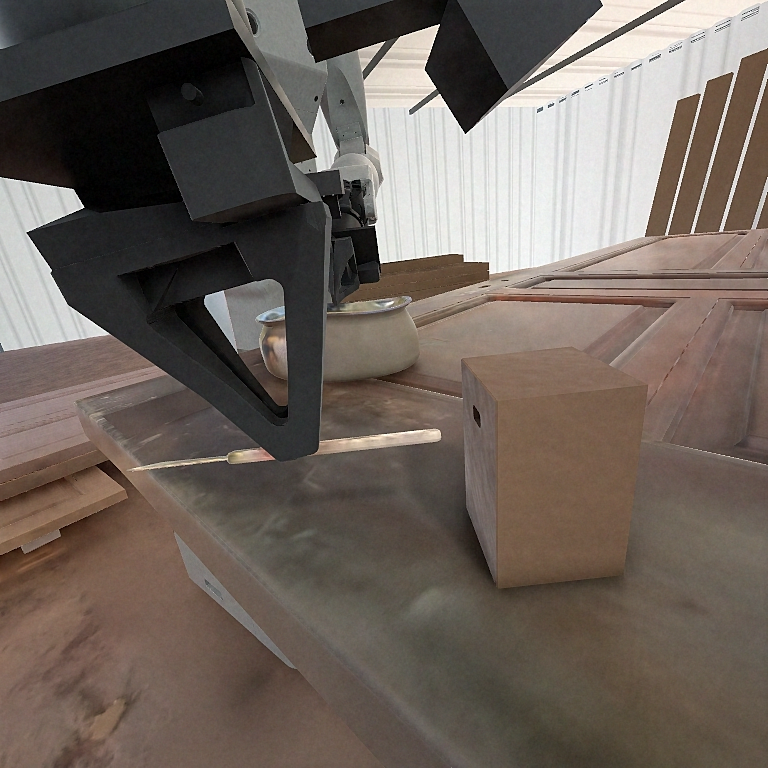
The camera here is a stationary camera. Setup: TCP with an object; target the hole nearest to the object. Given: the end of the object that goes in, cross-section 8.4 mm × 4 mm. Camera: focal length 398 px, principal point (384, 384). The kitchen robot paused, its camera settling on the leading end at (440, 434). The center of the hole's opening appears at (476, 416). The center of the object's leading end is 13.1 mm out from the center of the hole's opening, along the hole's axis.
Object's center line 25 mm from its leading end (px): (370, 442)
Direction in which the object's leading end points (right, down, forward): [0.99, -0.11, 0.00]
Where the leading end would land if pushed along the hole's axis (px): (477, 430)

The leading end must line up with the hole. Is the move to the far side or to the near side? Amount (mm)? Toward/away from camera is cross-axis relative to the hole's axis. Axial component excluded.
2 mm to the near side

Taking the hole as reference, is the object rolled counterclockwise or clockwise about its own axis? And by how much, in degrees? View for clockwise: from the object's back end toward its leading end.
21° counterclockwise

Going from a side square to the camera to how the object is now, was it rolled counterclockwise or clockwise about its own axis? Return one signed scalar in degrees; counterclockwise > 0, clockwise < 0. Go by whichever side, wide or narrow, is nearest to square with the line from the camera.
-7

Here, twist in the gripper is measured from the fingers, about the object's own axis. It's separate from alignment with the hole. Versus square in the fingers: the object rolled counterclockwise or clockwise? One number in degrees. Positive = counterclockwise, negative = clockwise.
22
